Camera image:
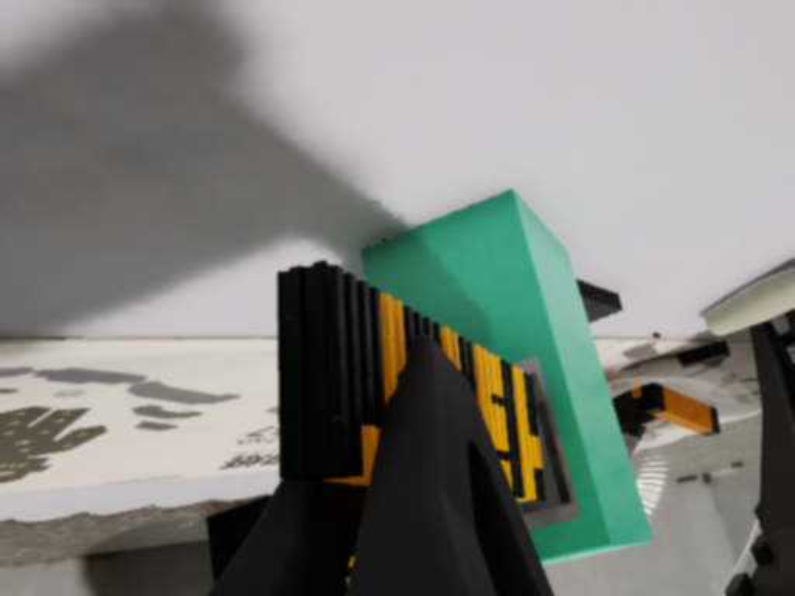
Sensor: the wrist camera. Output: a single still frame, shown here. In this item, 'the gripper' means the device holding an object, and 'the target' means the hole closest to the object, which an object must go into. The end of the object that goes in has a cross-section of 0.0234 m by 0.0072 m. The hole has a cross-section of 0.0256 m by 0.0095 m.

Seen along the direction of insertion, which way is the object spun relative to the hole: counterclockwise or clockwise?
It's spun clockwise.
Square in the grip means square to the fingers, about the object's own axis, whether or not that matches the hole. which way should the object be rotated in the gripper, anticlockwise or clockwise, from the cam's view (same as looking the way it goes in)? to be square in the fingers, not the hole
anticlockwise
